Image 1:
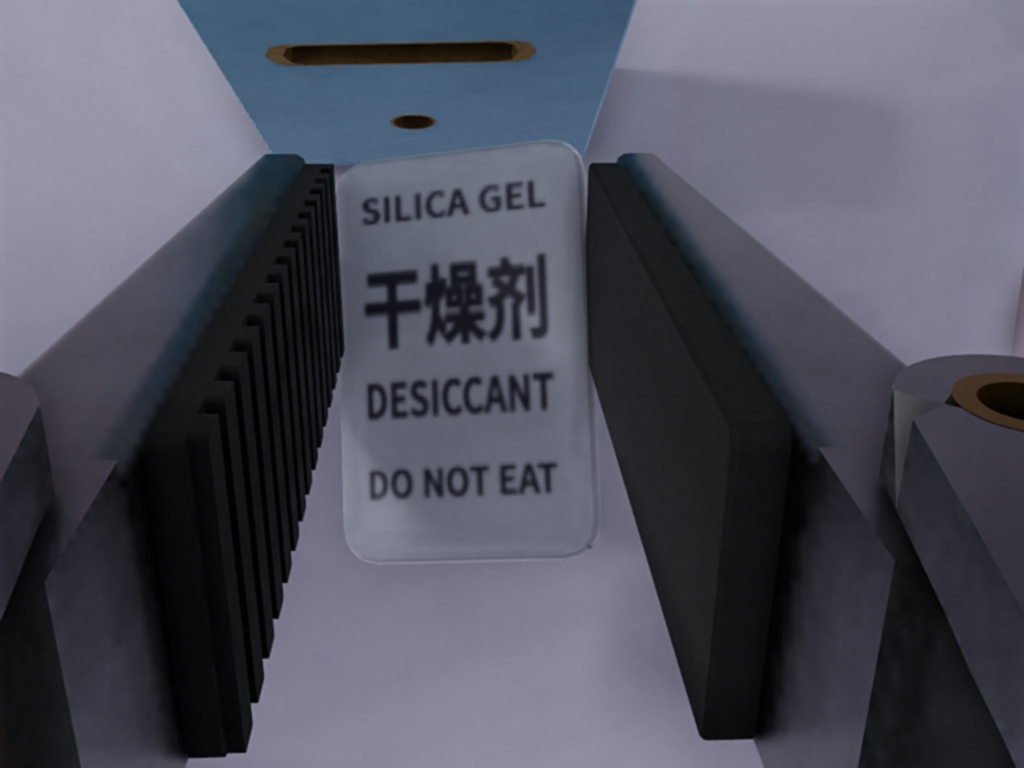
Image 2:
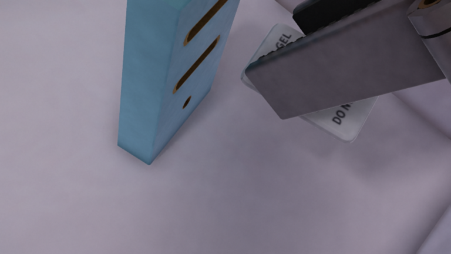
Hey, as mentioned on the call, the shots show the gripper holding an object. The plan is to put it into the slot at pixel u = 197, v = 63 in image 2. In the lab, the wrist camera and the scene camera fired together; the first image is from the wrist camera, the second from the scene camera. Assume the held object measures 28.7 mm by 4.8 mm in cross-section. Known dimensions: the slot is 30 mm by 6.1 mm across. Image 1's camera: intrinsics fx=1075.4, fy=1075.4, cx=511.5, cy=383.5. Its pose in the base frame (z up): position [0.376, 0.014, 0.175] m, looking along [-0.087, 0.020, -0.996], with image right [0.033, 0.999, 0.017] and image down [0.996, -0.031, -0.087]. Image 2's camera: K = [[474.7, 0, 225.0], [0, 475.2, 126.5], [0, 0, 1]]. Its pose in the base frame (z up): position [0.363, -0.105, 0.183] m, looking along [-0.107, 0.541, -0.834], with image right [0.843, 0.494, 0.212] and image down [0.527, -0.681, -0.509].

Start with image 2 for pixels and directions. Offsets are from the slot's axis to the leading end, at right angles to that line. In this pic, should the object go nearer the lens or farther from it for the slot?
Farther

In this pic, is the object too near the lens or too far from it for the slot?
Too near

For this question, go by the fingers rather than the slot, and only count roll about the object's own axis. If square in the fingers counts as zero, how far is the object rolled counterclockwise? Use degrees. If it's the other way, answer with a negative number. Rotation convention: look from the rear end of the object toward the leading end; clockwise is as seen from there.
17

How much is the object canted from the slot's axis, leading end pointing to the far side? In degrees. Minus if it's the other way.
0

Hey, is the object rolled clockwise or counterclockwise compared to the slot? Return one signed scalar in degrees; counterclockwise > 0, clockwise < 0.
16

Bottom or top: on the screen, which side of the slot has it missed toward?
top

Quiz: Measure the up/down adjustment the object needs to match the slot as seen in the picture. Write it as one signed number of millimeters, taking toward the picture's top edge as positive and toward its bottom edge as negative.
-15.7 mm

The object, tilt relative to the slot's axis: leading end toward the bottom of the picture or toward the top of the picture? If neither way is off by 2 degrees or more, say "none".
none

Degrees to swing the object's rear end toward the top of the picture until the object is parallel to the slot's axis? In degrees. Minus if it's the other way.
-1

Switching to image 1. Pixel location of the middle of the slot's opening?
(401, 53)

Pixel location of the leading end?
(456, 150)

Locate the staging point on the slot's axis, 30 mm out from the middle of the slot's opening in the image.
(407, 287)

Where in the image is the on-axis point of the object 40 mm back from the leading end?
(468, 513)

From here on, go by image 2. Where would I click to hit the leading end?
(256, 48)

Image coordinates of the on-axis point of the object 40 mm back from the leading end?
(355, 106)

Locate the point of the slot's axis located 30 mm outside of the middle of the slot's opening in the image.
(264, 104)

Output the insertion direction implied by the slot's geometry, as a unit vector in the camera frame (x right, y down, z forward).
[-0.84, -0.53, 0.11]

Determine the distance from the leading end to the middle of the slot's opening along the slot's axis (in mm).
17.7 mm

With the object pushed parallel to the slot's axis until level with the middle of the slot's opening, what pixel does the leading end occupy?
(215, 23)

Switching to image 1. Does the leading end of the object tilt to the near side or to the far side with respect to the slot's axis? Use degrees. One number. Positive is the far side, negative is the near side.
1

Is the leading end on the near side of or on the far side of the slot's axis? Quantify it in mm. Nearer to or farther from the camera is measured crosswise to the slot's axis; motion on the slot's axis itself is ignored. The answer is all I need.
Near side, 16.3 mm

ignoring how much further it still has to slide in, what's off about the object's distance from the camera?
it's too close
